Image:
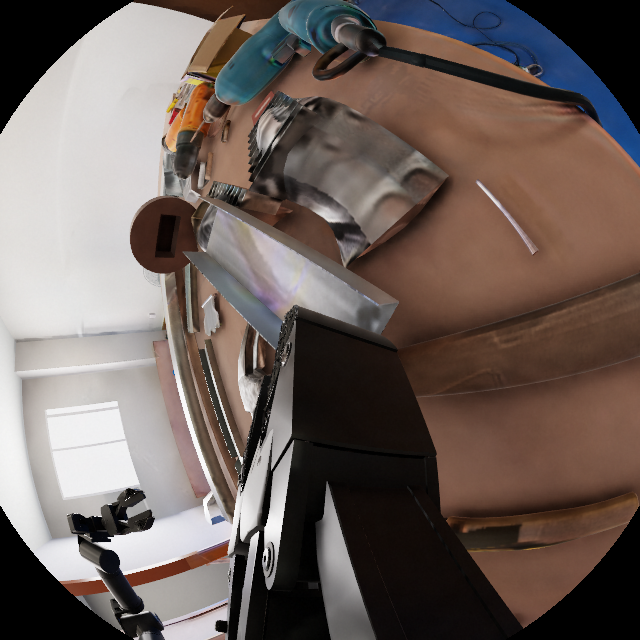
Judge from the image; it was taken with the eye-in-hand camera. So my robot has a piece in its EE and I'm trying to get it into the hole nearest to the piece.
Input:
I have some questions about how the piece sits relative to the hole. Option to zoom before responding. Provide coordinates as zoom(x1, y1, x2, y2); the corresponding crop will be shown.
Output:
zoom(110, 80, 330, 300)
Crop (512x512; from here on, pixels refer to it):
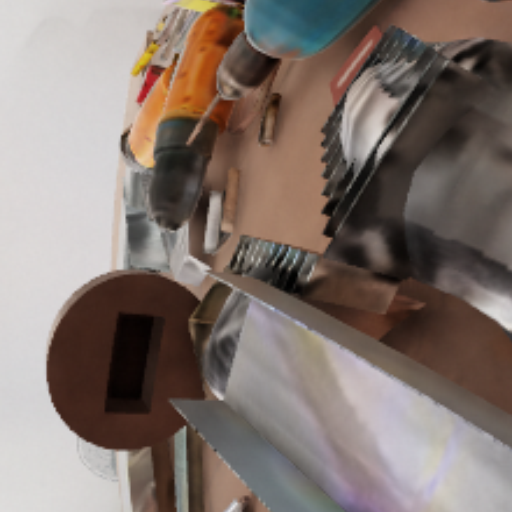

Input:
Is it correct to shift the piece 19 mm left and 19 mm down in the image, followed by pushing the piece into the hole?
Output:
No. Tilt the piece's back end 5° left and 9° up in the image, pivoting on its leading end. Then make that move, and guide it straight in.

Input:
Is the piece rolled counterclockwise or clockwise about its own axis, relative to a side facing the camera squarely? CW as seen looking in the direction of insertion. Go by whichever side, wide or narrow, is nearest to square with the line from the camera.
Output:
Counterclockwise

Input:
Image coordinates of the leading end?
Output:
(212, 338)

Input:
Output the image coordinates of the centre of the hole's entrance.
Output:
(133, 364)

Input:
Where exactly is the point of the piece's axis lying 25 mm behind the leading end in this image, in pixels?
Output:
(244, 363)

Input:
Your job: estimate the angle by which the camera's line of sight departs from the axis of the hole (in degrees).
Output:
15

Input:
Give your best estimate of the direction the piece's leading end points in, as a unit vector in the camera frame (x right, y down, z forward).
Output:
[-0.70, -0.55, 0.46]

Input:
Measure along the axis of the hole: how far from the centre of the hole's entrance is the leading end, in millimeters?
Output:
Can't tell exactly when looking along the axis: about 64 to 92 mm. A side view would help.

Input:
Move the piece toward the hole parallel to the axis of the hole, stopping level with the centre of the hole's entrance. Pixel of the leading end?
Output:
(166, 309)

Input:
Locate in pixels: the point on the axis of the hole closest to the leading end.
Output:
(168, 413)
